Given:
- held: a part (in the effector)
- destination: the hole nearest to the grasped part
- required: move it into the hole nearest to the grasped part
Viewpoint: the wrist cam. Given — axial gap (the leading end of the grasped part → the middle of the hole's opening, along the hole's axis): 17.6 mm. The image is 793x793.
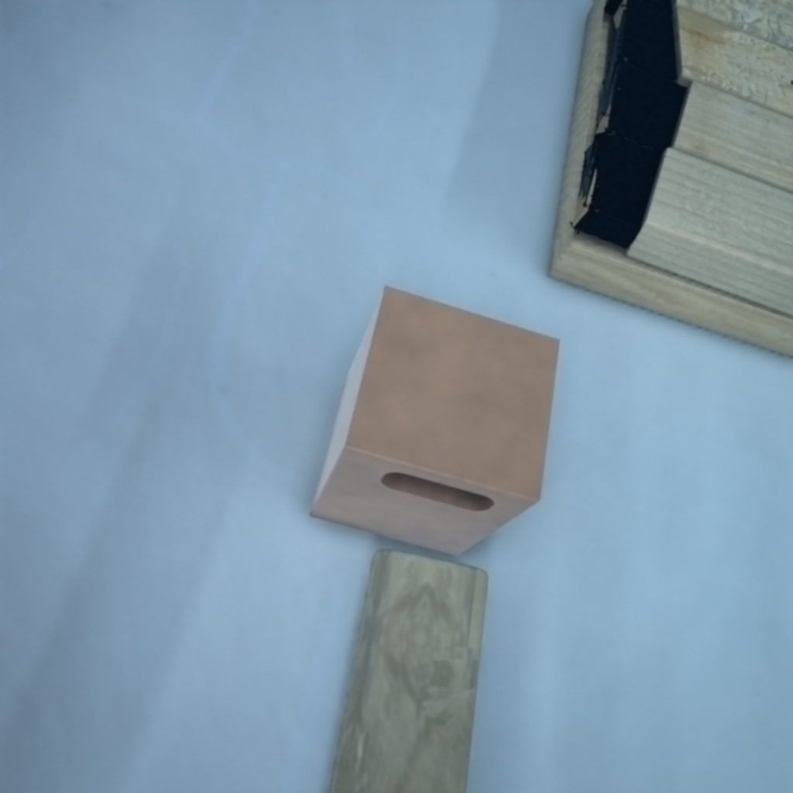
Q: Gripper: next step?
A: Swing the part's tail end 4.3 degrees away from the camera, pivoting on its leading end. Turn it 6.3 degrees clockwise, as seen from its tail end. Move the part 0.0014 m left and 0.0056 m away from the camera. Then slide it straight in.

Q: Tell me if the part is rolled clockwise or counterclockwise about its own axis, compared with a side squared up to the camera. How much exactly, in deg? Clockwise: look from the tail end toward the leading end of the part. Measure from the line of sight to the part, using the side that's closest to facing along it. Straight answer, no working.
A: 7.7 degrees clockwise

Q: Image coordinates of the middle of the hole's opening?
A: (437, 492)

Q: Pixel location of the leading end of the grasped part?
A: (430, 563)

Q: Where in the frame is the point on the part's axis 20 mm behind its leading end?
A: (416, 661)

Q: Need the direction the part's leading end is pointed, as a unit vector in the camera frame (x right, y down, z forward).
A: [0.17, -0.85, 0.50]

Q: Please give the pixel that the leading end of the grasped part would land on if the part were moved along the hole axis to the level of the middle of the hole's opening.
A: (445, 485)

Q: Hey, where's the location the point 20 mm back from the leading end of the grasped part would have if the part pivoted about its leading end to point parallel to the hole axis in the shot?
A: (412, 662)
